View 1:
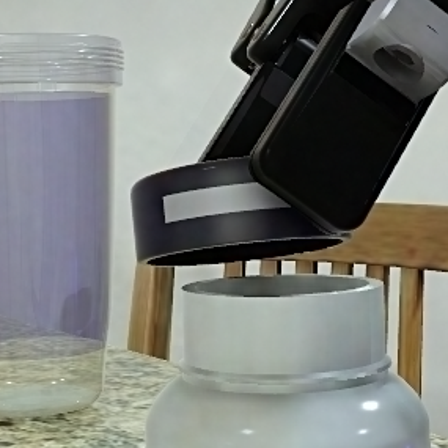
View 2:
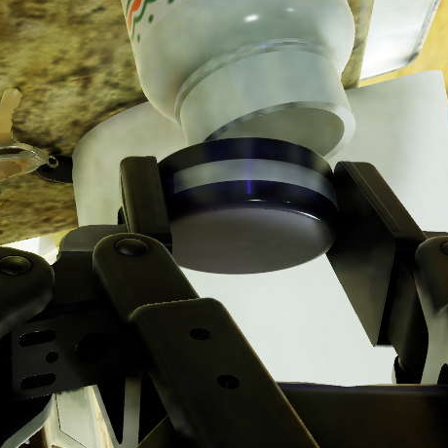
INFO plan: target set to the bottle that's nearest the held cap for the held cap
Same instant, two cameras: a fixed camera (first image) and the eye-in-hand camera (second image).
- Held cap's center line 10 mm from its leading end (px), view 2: (240, 223)
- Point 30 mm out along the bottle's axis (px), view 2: (312, 275)
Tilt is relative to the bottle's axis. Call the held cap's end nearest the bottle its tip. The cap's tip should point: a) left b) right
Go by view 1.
a
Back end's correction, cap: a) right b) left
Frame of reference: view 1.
a
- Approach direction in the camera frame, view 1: [0.03, 1.00, -0.02]
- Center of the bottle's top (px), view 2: (273, 147)
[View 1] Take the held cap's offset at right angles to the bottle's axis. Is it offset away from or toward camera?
Away
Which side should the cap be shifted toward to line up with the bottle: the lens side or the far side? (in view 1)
the lens side
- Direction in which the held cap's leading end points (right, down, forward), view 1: [0.11, 0.98, -0.19]
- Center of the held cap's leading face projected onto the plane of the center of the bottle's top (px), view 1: (245, 281)
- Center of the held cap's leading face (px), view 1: (245, 252)
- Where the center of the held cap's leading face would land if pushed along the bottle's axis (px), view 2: (232, 160)
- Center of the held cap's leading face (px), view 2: (237, 181)
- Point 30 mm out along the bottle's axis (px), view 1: (276, 115)
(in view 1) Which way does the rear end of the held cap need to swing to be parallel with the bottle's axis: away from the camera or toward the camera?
Toward
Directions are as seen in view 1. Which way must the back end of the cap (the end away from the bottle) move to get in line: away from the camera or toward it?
Toward it
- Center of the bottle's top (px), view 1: (282, 284)
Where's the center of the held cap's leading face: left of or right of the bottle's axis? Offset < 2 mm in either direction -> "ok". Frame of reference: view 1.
Left
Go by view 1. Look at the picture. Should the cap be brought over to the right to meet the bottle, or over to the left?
right
